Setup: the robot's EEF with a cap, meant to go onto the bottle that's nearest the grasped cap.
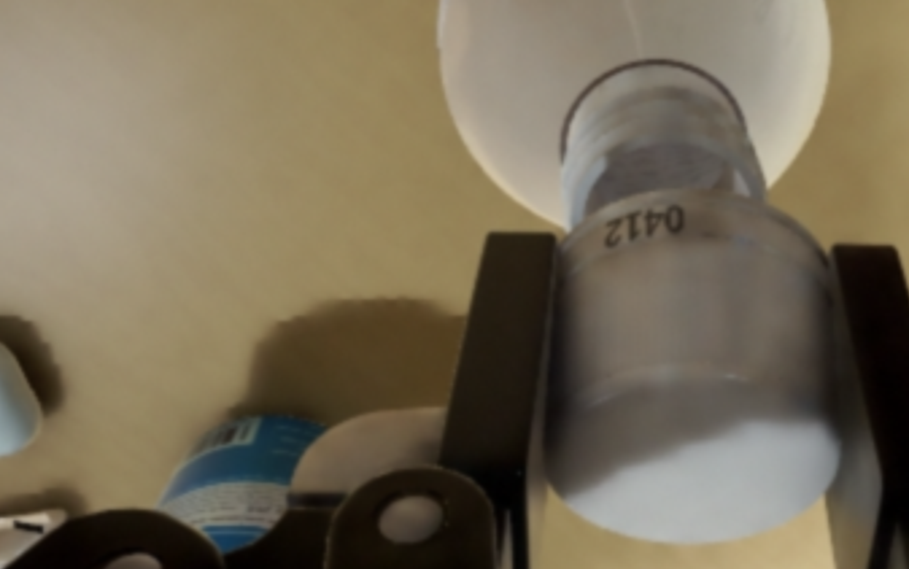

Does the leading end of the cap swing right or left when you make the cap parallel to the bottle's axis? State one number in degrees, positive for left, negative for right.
8

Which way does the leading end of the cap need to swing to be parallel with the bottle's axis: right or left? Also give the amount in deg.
left, 8°

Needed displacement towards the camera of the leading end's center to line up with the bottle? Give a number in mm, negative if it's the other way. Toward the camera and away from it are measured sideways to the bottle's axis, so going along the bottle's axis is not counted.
-2

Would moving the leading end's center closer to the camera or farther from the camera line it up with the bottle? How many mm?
farther, 2 mm

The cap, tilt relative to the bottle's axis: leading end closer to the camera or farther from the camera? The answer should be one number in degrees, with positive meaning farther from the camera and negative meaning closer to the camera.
-13

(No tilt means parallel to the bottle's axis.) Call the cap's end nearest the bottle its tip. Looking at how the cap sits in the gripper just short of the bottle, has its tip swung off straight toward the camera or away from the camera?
Its tip has swung 13° toward the camera.
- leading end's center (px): (689, 295)
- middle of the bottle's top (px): (668, 220)
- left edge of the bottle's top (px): (571, 239)
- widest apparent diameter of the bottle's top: 196 px
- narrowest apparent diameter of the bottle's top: 170 px
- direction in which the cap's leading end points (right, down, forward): [-0.02, -0.73, 0.69]
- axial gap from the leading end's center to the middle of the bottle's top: 21 mm
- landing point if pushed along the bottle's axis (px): (671, 206)
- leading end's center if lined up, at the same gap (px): (685, 310)
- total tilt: 15°
